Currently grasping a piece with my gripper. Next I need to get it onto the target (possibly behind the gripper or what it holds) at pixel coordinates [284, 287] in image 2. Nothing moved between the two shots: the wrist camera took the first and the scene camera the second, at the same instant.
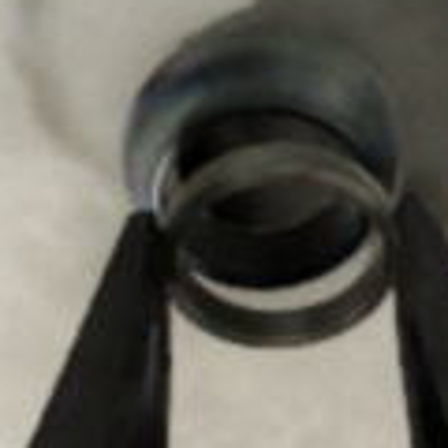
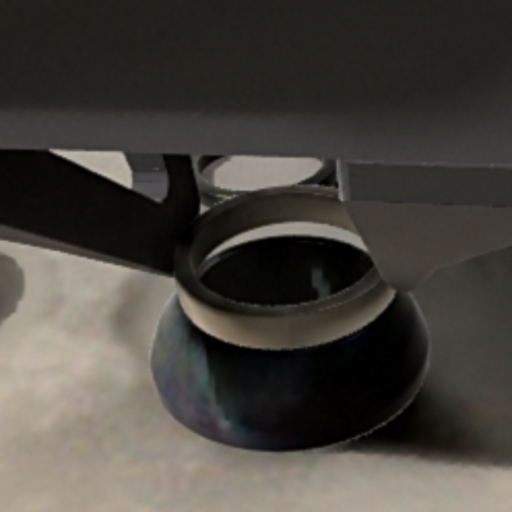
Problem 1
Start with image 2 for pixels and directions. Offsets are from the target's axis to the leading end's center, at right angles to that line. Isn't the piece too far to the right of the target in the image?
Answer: Yes
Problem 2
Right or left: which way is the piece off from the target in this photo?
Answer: It's off to the right.
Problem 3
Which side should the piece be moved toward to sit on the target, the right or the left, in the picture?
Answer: left
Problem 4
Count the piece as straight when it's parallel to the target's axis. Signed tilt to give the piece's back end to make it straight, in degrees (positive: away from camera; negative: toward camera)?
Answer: +3.8°
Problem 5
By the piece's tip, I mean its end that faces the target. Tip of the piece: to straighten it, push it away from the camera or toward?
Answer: Toward
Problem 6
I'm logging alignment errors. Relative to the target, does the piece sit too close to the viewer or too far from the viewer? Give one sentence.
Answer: It sits too close to the viewer.
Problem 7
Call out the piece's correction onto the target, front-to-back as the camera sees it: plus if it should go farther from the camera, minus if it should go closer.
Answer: +4.0 mm
